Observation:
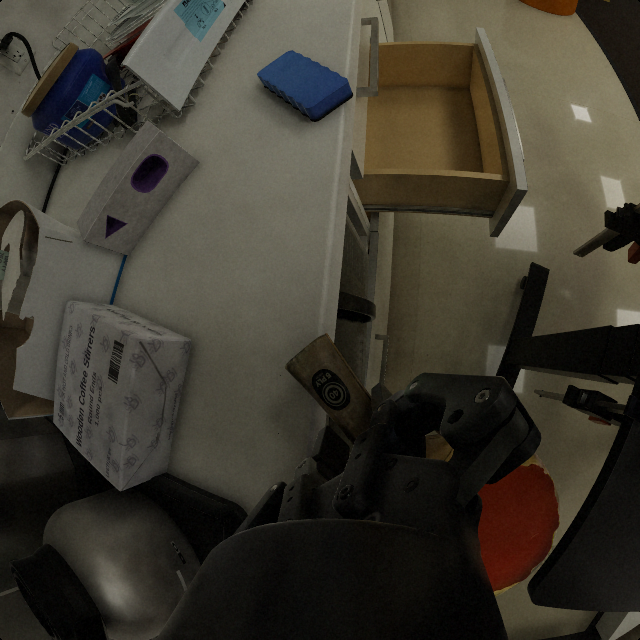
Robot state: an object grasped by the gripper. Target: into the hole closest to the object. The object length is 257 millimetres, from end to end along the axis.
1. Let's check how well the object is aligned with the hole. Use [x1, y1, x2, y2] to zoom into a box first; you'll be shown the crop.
[90, 110, 460, 480]
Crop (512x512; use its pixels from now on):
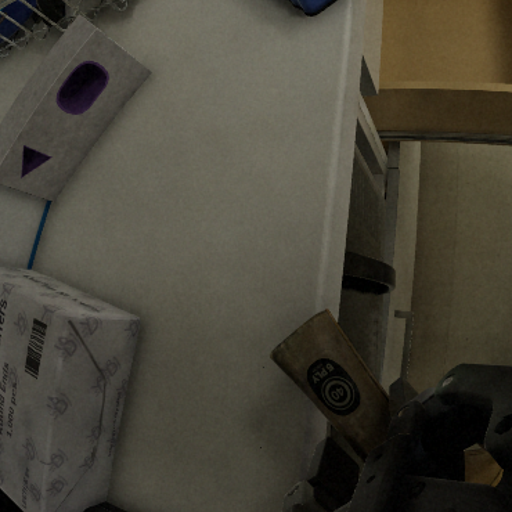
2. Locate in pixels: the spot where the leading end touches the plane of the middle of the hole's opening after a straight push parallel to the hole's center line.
(82, 88)
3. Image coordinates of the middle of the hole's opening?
(82, 88)
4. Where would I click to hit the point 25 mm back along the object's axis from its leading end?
(331, 376)
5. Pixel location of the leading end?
(297, 331)
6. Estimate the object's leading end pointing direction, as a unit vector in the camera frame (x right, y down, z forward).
[-0.60, -0.78, 0.16]
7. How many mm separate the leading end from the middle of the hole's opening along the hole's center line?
243 mm
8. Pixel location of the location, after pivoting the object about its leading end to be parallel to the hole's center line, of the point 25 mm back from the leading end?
(336, 372)
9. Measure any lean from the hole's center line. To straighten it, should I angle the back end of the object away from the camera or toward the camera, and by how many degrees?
Toward the camera, 7 degrees
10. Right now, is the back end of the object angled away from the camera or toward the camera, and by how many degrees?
Away from the camera, 7 degrees
